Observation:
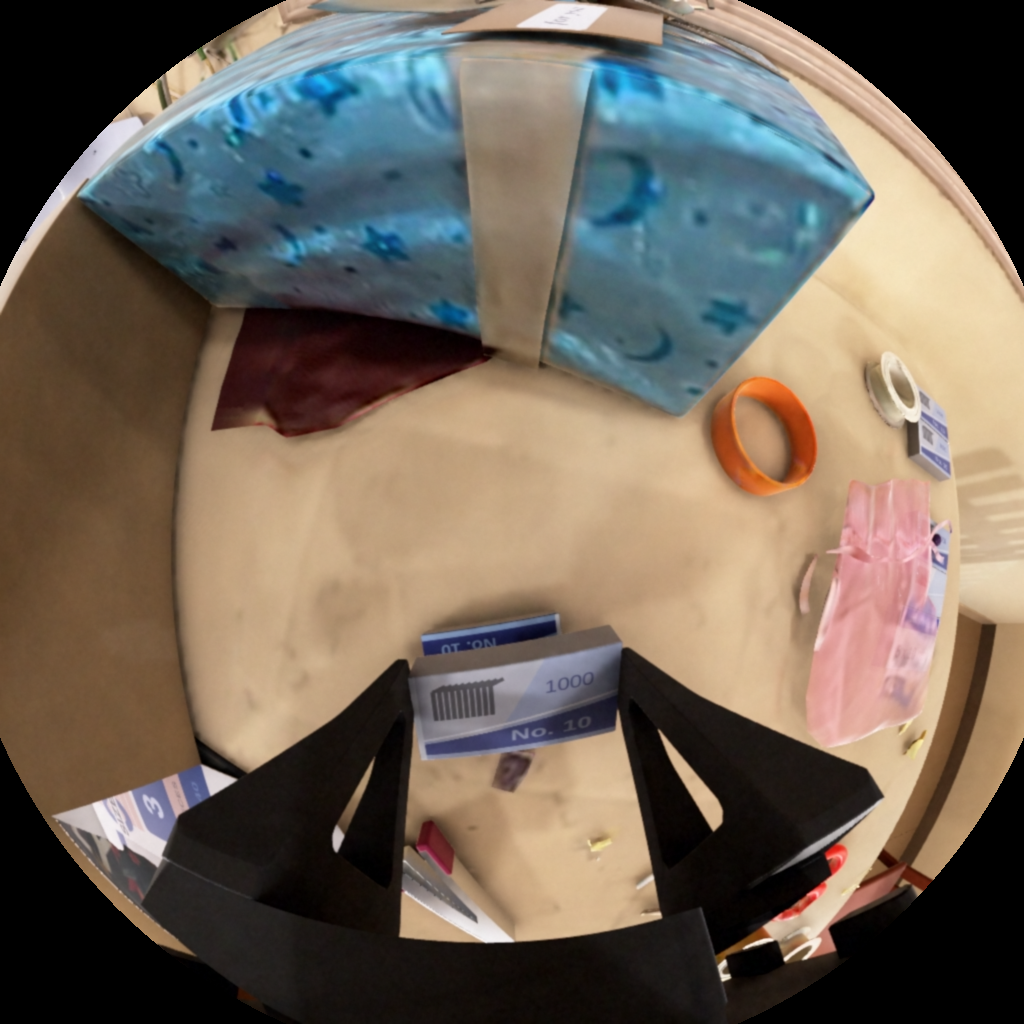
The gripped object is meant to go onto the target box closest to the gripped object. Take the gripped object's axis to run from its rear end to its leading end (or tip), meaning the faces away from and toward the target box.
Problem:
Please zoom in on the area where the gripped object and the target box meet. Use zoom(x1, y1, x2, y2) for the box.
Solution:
zoom(330, 470, 690, 830)
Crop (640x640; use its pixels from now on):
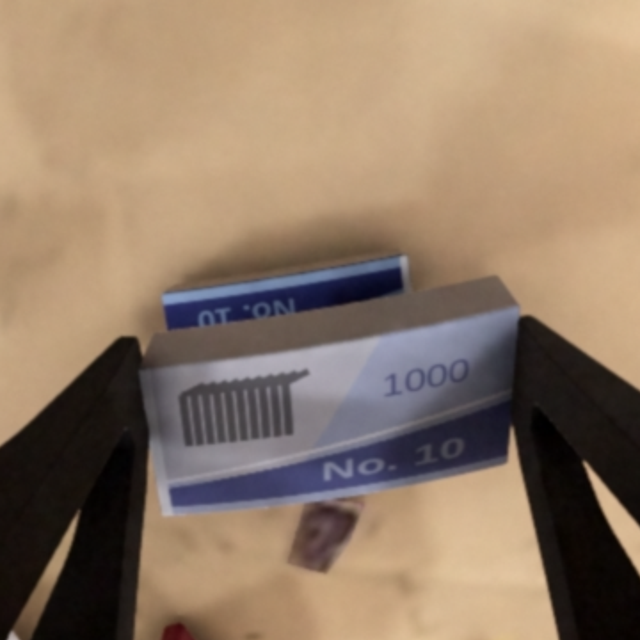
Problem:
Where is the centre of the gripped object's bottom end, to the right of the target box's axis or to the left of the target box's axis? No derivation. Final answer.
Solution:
right
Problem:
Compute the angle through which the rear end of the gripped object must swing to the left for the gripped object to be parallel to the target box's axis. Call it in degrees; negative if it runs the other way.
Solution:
1
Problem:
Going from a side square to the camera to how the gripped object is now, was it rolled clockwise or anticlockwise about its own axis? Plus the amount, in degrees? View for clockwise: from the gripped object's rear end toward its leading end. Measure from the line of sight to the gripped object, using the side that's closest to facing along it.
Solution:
anticlockwise, 5°
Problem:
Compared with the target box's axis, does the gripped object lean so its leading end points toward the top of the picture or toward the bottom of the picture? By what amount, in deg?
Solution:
up, 16°
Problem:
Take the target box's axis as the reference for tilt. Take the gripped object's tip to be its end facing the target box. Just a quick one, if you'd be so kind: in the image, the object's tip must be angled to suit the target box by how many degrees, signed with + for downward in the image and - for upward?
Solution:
+16°
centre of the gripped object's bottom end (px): [325, 386]
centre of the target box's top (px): [294, 353]
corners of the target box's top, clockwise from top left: [155, 292], [407, 252], [432, 404], [186, 441]
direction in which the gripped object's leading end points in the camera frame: [-0.05, -0.12, 0.99]
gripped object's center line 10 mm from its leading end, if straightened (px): [327, 404]
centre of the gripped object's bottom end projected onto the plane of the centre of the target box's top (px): [322, 352]
